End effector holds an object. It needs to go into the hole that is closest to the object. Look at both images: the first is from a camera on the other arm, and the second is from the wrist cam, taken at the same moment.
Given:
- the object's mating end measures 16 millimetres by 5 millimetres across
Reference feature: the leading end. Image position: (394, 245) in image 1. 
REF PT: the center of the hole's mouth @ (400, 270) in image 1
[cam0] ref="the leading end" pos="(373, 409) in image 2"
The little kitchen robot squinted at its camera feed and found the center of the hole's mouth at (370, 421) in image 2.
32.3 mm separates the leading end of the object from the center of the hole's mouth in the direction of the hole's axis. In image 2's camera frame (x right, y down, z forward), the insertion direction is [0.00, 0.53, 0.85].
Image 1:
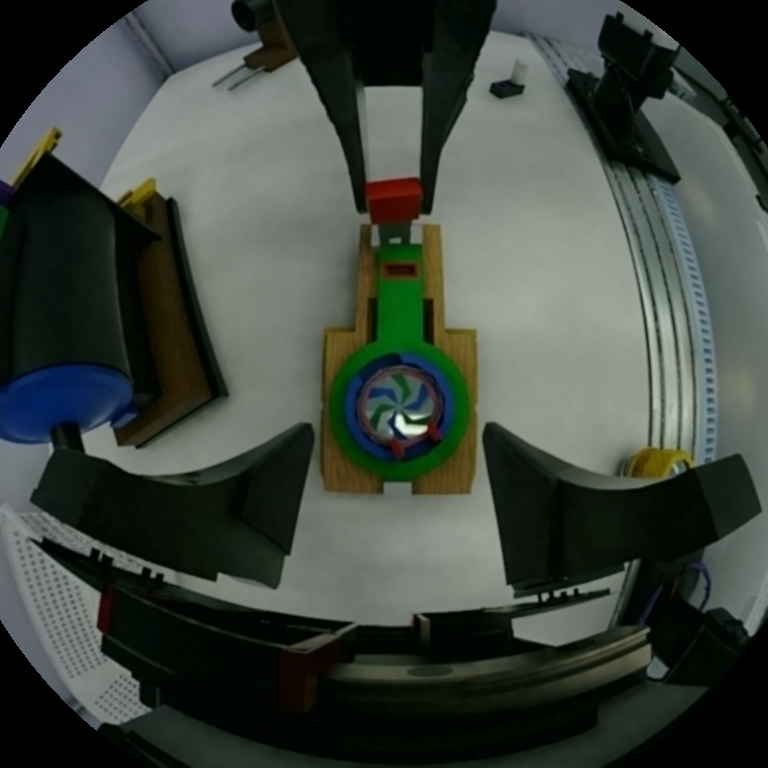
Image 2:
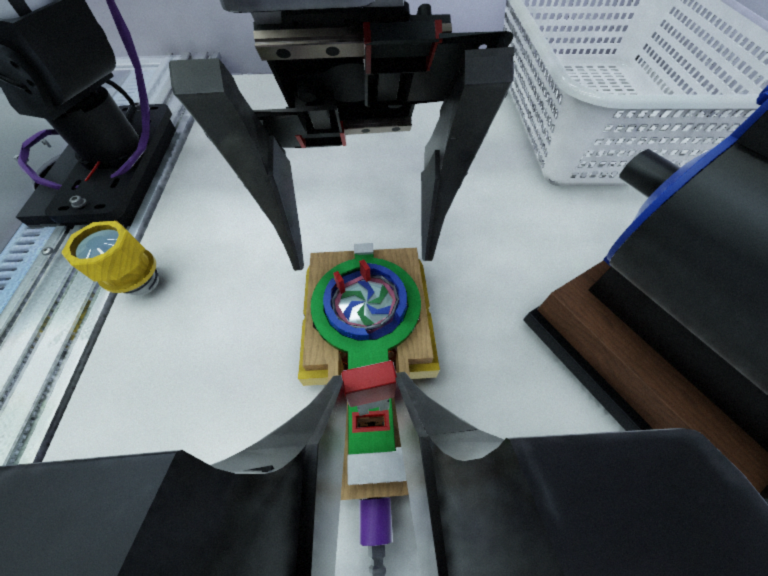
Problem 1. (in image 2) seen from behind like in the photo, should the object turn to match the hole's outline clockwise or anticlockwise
clockwise
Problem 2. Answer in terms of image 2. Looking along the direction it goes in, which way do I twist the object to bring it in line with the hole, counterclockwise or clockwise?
Twist it 8.7° clockwise.
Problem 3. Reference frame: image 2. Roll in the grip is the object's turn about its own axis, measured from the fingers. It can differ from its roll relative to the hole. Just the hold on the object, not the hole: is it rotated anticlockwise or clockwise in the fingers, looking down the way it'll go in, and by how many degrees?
Anticlockwise, 9.5°
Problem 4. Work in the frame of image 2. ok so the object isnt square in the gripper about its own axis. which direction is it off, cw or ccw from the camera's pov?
ccw
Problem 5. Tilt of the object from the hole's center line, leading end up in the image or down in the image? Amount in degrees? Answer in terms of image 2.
2.5 degrees down
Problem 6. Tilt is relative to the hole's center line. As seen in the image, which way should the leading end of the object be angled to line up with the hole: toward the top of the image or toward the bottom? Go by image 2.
top
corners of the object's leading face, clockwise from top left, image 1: (381, 244), (407, 240), (408, 246), (382, 249)
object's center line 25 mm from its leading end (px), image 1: (394, 221)
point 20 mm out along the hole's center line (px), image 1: (400, 255)
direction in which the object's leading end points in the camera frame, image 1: [0.05, 0.03, 1.00]
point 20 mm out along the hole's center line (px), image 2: (369, 414)
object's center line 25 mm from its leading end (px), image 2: (372, 395)
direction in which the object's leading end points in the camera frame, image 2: [0.01, 0.57, 0.82]
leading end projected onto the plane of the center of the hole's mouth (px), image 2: (375, 420)
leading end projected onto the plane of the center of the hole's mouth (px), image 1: (396, 270)
